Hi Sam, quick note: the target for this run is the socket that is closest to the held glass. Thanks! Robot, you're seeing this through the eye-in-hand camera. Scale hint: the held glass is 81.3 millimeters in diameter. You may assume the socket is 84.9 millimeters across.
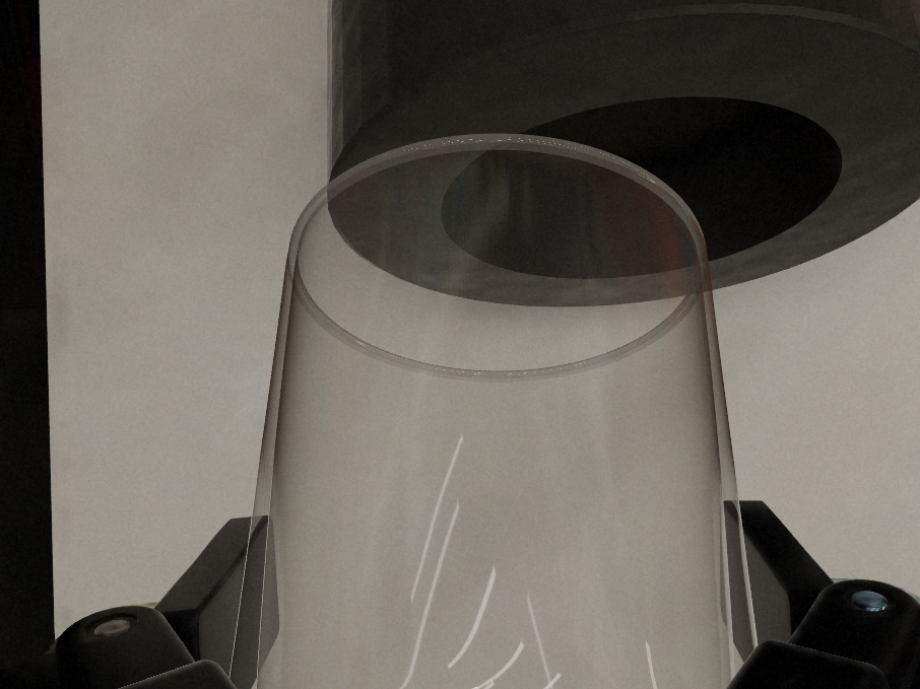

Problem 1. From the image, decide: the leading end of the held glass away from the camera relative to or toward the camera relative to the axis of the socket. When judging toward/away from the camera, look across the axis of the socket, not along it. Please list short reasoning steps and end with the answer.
Leading end at x=498, y=275, socket at x=636, y=206
Gap along the axis ≈ 17.7 mm
Pushed straight in, it lands at x=492, y=195
Its miss has a component of 26.7 px toward the camera
Scale that way ≈ 2.07 px/mm
Offset = 26.7 / 2.07 = 12.9 mm
So: toward
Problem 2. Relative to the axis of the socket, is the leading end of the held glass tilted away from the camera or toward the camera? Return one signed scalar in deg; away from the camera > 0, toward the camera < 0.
14
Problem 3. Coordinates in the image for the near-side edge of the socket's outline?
x=644, y=99
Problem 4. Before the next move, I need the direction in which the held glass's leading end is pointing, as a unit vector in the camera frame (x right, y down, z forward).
[-0.01, -0.84, 0.55]
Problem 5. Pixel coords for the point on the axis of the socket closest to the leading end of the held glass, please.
x=646, y=282
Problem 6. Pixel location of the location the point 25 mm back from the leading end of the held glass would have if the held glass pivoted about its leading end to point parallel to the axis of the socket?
x=506, y=398
